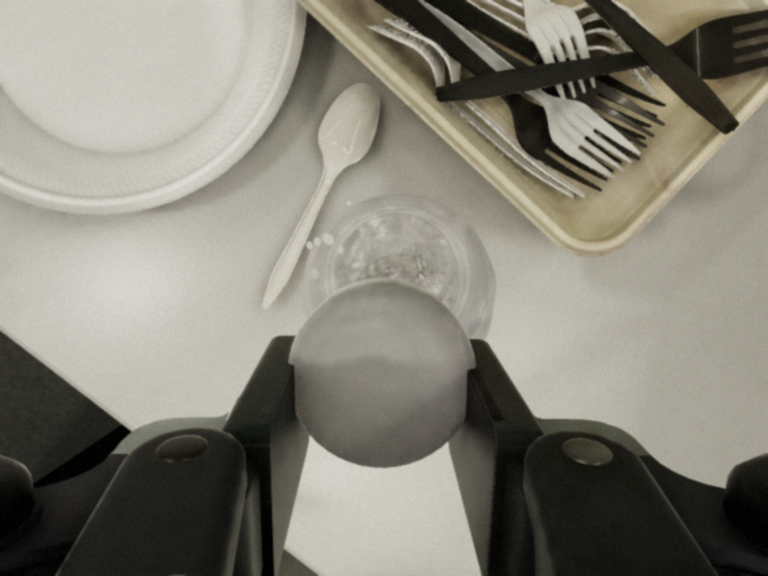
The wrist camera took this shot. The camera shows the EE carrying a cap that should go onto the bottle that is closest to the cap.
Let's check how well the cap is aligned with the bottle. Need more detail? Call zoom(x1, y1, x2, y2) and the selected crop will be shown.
zoom(260, 200, 560, 500)
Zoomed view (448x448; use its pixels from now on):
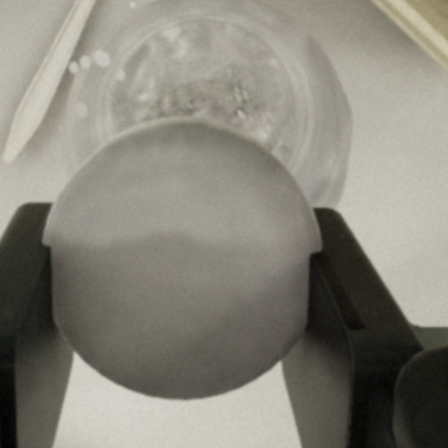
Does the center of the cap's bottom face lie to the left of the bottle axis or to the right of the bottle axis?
left
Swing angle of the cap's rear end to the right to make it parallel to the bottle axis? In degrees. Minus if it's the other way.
-1
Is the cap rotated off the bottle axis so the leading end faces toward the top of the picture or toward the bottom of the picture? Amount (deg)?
0°
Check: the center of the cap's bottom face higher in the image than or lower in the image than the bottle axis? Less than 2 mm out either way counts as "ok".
lower
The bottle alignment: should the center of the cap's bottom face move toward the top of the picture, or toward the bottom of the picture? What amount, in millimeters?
6 mm up
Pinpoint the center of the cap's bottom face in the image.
(182, 240)
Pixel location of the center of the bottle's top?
(211, 166)
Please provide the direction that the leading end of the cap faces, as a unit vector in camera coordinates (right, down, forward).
[0.00, -0.09, 1.00]
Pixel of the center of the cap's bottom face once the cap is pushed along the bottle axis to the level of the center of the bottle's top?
(185, 203)
